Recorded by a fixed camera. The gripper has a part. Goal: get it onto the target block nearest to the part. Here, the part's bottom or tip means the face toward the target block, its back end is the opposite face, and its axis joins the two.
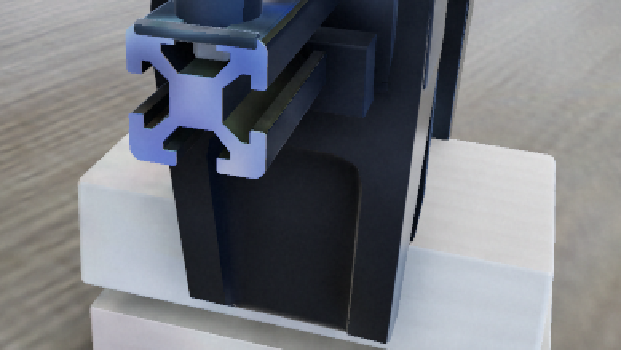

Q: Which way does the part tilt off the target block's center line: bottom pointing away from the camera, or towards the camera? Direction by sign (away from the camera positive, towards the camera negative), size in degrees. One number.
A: -1
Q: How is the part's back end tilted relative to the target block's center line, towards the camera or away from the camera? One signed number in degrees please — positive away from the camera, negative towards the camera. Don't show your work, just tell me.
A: +1
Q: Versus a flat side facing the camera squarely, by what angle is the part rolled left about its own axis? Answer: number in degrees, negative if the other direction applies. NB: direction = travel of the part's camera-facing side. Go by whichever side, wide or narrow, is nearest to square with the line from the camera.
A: +13
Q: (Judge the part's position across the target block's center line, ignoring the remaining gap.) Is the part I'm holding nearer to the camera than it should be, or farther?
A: It's farther than it should be.
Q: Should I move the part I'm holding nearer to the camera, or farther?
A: I should move it nearer.
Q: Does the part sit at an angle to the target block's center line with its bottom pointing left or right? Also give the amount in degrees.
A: 1 degree left
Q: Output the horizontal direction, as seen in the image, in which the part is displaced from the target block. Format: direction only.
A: left
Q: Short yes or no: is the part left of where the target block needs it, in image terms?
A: Yes
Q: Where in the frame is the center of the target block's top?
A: (334,281)
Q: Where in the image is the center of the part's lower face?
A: (323,264)
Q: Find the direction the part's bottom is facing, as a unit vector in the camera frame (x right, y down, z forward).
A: [-0.07, 0.95, 0.32]
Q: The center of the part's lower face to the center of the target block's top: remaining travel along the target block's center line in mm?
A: 1.9 mm
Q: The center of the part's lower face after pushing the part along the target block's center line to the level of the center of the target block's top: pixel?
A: (323,276)
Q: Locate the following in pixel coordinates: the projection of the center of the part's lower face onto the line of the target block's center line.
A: (335,270)
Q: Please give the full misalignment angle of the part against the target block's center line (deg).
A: 1
